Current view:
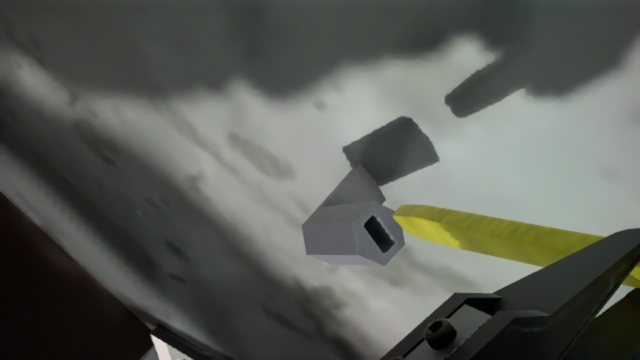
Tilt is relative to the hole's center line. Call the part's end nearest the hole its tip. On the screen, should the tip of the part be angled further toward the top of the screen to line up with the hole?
No
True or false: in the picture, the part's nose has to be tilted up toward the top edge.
False
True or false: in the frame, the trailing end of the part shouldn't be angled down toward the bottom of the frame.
True
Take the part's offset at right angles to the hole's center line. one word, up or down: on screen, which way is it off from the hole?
up
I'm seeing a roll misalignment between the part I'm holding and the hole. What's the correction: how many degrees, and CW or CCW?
7° CW
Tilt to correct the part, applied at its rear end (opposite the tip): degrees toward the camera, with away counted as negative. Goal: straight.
-10°
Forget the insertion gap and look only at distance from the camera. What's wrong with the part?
Too close to the camera.
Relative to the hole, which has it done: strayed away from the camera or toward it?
toward
